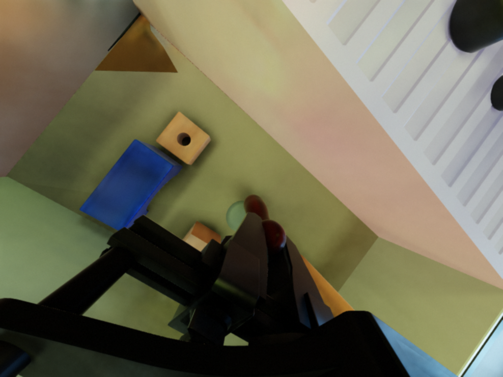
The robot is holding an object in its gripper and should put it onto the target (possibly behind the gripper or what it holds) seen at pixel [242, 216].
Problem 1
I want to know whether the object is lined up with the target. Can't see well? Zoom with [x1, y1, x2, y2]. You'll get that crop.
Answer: [180, 140, 290, 250]
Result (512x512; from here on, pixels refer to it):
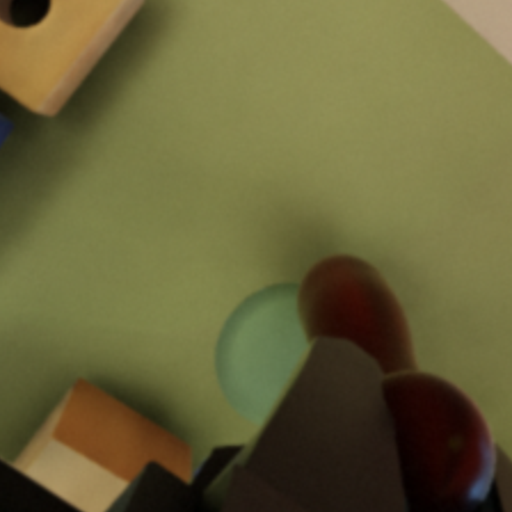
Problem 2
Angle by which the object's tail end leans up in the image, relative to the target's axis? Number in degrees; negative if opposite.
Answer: -4
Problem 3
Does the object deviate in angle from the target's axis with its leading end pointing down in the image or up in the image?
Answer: Up
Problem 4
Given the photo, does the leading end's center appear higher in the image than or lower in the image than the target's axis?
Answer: Higher
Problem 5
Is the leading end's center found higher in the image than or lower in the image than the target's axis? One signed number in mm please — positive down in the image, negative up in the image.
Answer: -16.8
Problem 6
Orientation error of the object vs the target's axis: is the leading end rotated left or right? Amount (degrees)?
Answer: Right, 4°
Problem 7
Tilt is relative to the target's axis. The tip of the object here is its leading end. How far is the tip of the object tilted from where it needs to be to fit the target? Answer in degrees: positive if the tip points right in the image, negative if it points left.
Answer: +4°
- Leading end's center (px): (339, 292)
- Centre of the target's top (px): (292, 357)
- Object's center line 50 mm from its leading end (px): (393, 401)
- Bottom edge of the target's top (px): (293, 430)
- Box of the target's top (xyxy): [215, 282, 366, 430]
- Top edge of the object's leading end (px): (339, 251)
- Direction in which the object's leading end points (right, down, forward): [-0.14, -0.20, 0.97]
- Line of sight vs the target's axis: 20°
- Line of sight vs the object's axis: 19°
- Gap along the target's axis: 11.1 mm
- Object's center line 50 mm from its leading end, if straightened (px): (417, 374)
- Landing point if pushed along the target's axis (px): (328, 281)
